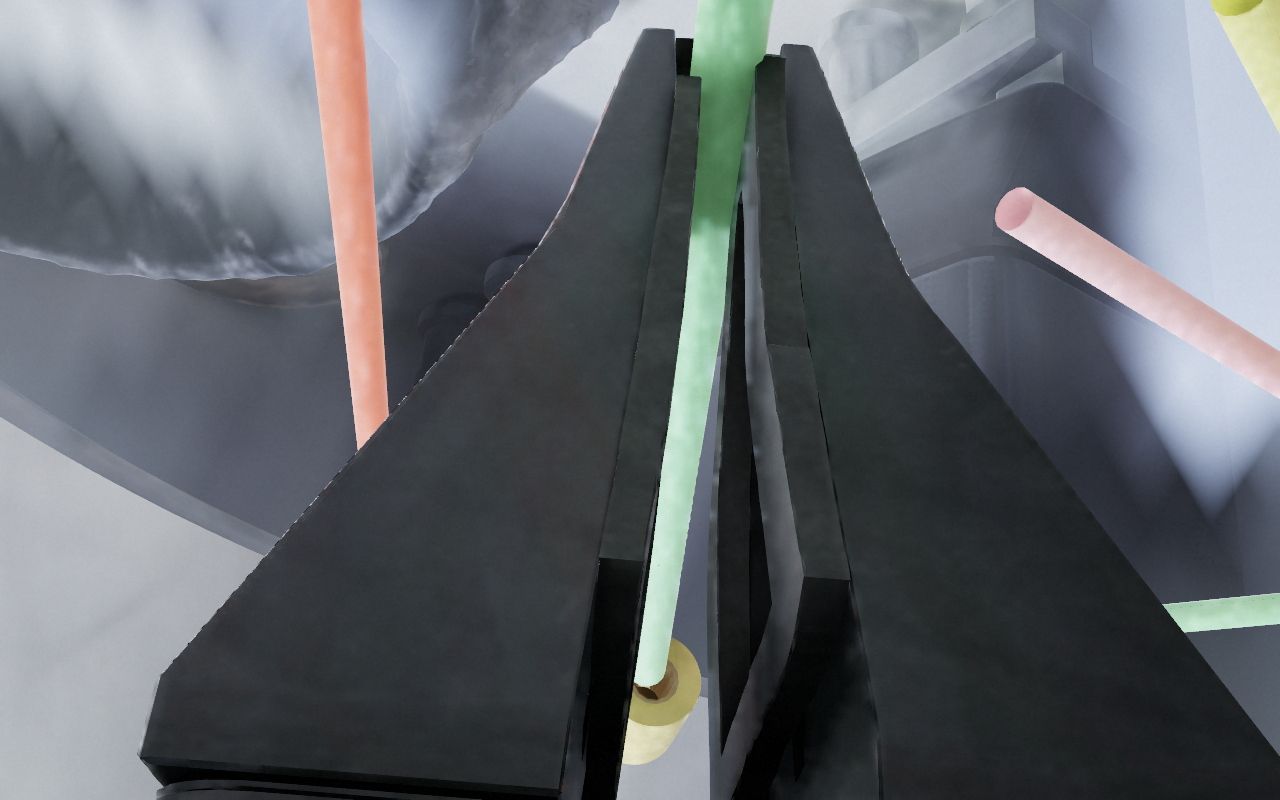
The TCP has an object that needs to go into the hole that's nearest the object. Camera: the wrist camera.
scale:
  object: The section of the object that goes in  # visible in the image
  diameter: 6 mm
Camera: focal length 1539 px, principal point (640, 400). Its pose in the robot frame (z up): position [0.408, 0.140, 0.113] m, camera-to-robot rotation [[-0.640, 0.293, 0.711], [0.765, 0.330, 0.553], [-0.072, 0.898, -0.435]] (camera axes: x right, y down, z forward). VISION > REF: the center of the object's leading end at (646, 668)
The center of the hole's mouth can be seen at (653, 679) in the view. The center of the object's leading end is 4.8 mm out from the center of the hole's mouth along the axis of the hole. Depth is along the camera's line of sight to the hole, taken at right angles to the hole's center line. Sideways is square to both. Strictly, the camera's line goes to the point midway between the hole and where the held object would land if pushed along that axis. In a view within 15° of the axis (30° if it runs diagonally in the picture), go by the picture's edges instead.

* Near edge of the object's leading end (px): (638, 684)
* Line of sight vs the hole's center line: 17°
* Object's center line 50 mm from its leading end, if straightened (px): (696, 562)
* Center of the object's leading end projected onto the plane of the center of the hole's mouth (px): (642, 676)
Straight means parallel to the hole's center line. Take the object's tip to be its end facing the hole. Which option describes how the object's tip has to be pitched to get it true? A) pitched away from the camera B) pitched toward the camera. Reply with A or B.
A
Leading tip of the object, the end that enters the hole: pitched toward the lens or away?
Toward the lens
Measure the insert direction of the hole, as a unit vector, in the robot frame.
[0.84, 0.54, 0.00]
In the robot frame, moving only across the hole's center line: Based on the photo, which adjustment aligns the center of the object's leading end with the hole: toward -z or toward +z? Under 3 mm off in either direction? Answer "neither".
neither
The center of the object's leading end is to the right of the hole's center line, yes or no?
No
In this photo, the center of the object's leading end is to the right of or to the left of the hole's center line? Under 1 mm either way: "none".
Left
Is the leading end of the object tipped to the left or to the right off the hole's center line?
Right
